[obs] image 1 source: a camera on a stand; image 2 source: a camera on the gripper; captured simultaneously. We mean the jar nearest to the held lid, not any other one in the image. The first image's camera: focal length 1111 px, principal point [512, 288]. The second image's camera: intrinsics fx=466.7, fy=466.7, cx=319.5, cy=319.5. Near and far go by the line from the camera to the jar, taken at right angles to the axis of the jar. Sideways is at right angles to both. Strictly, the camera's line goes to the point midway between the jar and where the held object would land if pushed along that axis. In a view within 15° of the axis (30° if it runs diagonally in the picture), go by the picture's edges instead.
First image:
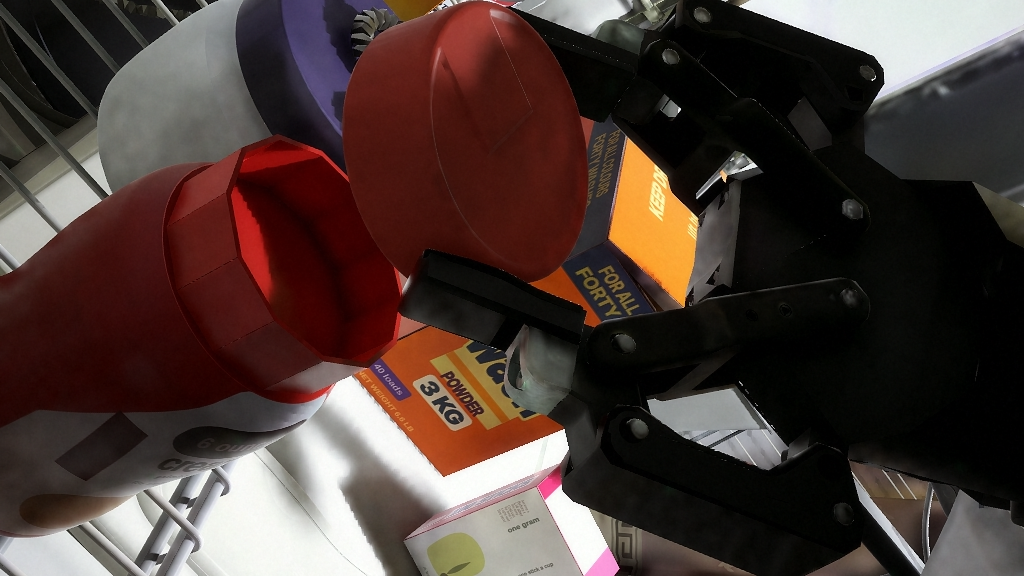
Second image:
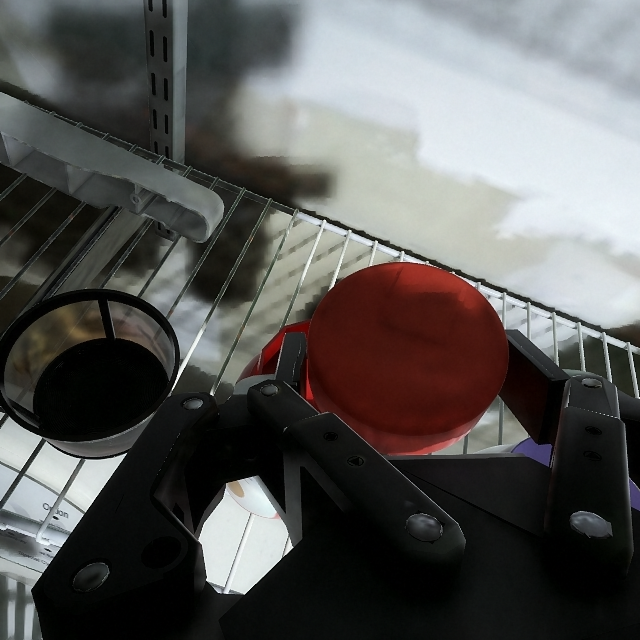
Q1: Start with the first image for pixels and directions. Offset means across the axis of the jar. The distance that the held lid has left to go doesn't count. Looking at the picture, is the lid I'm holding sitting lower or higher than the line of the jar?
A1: higher
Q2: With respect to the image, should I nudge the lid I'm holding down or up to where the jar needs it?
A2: down
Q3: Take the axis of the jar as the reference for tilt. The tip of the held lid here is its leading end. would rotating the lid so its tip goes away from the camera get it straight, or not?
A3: no
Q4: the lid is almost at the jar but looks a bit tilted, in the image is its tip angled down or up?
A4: its tip is angled up.
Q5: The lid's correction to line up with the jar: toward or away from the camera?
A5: Toward
